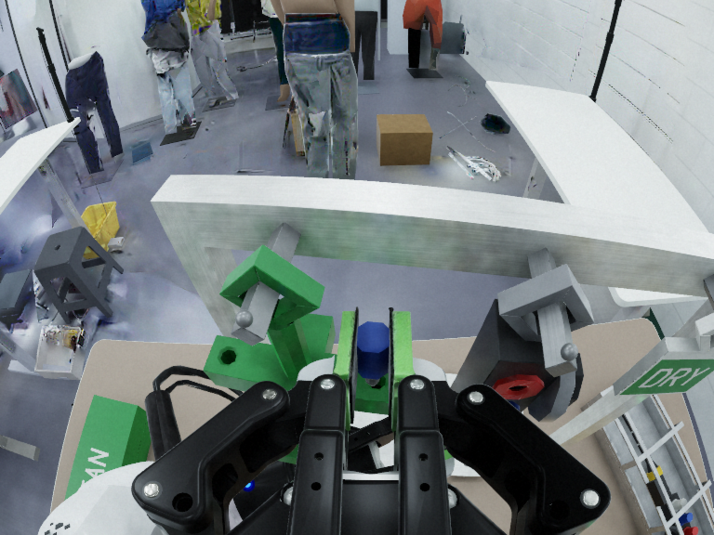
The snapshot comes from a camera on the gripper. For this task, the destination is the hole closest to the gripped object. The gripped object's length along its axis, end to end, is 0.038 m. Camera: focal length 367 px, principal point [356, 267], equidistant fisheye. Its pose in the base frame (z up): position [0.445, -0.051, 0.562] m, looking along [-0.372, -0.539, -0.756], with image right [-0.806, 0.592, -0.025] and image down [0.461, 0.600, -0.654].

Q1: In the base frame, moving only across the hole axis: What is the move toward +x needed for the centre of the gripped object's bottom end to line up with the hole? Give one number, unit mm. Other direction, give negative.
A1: -6
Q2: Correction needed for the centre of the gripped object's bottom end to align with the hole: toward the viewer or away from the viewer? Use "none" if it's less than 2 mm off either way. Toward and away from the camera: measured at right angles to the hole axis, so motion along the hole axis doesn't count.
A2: Away
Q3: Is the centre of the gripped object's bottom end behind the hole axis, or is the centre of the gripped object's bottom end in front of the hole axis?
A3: In front
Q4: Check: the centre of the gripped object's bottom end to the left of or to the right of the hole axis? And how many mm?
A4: Left, 2 mm
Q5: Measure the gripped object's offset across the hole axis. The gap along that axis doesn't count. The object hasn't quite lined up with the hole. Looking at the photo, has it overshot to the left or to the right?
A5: It has overshot to the left.
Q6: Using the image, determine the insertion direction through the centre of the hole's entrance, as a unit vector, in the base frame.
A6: [0.00, 0.00, -1.00]
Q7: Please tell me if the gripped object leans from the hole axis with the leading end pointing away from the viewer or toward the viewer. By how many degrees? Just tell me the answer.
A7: Toward, 7°
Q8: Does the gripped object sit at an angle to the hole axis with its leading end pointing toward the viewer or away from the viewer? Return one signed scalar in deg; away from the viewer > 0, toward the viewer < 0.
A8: -7
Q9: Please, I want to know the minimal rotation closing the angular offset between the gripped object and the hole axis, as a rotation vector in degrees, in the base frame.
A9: [-6, 4, 0]
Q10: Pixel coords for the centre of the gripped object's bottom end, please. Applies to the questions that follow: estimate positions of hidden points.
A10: [372, 383]
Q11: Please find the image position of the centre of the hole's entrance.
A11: [377, 379]
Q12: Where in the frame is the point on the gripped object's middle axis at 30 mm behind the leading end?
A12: [372, 347]
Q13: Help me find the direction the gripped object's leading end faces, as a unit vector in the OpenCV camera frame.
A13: [0.03, 0.74, 0.67]
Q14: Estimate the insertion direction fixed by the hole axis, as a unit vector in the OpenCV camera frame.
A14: [0.03, 0.65, 0.76]
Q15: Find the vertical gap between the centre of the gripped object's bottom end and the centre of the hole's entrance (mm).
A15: 11 mm
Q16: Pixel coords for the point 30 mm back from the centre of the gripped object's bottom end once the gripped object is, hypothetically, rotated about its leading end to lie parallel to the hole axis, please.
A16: [373, 355]
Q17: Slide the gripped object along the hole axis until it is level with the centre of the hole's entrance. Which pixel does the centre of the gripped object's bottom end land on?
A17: [372, 391]
